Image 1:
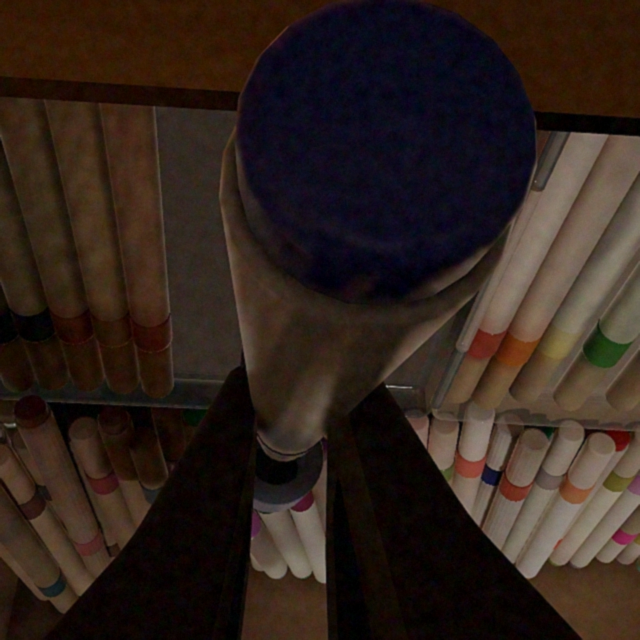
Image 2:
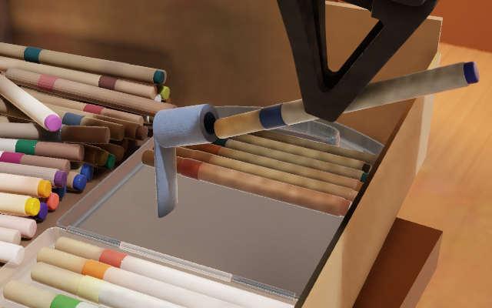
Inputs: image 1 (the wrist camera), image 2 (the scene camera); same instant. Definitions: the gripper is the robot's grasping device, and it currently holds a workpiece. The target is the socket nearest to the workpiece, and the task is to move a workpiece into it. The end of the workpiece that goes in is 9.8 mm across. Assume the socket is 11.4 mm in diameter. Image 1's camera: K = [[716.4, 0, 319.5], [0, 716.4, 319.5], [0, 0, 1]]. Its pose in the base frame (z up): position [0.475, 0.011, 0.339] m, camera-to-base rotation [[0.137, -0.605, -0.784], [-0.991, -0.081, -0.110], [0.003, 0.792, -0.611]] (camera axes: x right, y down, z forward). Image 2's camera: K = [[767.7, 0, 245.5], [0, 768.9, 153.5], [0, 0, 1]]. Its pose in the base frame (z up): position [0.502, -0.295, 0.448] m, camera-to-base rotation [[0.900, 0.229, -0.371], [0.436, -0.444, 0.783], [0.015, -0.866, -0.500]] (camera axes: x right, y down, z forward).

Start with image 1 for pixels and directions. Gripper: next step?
Tilt the workpiece's rear end 5 deg toward the top of the picture, pivoting on its leading end. Move the workpiece 1.1 mm to the left and 3.3 mm toward the bottom of the picture. Then guide it straight in.
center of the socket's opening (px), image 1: [277, 456]
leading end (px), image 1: [284, 436]
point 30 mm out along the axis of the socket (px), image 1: [285, 433]
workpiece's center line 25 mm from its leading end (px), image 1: [287, 426]
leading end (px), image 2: [218, 129]
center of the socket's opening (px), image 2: [210, 123]
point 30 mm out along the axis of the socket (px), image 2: [263, 116]
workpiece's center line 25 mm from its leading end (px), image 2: [262, 119]
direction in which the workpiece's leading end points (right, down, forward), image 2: [-0.85, 0.17, 0.50]
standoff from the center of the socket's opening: 4.4 mm
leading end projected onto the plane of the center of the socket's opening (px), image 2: [211, 130]
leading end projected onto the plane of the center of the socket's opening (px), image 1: [282, 440]
